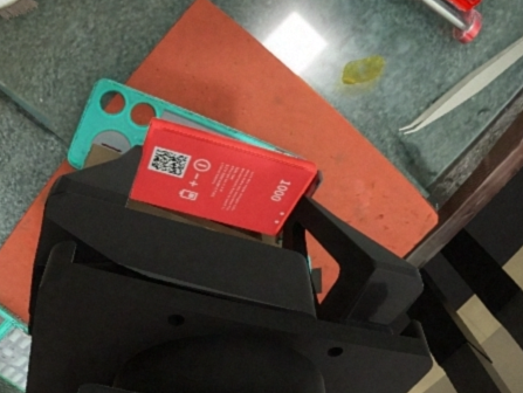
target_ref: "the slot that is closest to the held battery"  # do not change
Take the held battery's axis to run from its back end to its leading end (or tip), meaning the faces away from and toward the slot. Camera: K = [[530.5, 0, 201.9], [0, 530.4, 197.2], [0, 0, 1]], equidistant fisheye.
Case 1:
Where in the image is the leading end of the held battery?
(205, 216)
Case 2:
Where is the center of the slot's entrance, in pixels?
(191, 206)
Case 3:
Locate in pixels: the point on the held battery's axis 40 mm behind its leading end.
(238, 150)
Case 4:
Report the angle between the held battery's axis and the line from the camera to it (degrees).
44.2 degrees
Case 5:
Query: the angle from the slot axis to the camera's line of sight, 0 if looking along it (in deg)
53.4 degrees
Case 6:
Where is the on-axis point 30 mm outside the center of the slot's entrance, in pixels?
(221, 155)
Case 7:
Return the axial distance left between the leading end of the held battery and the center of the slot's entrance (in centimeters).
0.4 cm
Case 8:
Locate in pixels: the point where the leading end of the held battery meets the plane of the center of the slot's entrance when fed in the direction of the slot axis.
(201, 223)
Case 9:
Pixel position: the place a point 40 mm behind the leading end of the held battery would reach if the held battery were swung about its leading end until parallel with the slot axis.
(248, 145)
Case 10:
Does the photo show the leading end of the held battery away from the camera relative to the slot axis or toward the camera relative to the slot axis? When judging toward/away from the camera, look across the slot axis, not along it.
Toward
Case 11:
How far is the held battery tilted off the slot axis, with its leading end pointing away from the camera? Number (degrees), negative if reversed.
+9.1
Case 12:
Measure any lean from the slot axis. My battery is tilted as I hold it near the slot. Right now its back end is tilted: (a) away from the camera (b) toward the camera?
b
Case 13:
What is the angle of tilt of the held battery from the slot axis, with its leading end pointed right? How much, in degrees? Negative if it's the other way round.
+4.0
